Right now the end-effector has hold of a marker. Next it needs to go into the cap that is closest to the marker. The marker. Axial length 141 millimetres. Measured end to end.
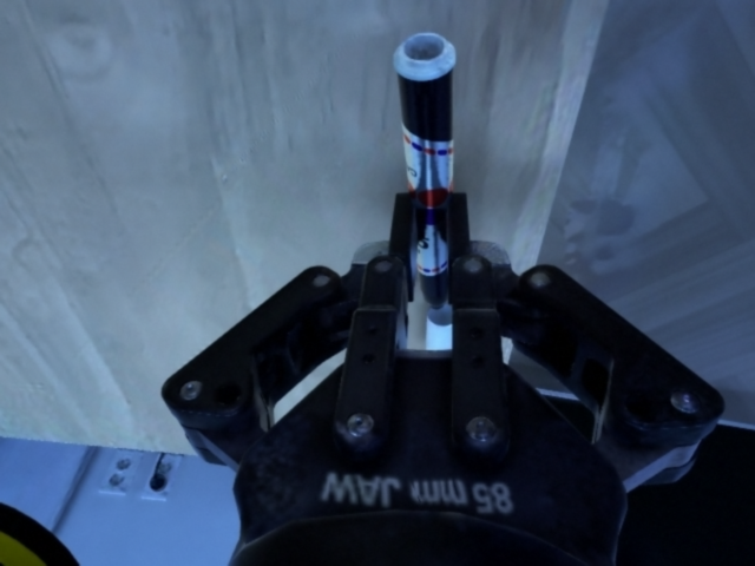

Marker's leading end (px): [436, 308]
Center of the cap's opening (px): [442, 314]
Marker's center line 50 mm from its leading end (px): [433, 248]
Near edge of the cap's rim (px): [441, 325]
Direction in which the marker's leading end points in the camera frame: [0.12, 0.52, 0.85]
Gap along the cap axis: 1.7 mm
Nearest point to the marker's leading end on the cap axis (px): [442, 312]
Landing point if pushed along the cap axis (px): [436, 310]

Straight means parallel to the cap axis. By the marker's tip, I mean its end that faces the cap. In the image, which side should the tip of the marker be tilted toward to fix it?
Left

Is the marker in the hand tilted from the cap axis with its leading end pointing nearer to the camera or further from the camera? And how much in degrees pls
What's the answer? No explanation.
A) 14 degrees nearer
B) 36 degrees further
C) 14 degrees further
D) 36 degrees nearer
C

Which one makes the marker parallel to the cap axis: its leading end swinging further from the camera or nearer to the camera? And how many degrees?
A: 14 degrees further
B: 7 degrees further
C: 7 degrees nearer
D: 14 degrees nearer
D

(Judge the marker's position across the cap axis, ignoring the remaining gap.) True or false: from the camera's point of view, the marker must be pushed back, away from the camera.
False

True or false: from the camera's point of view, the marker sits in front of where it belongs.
False
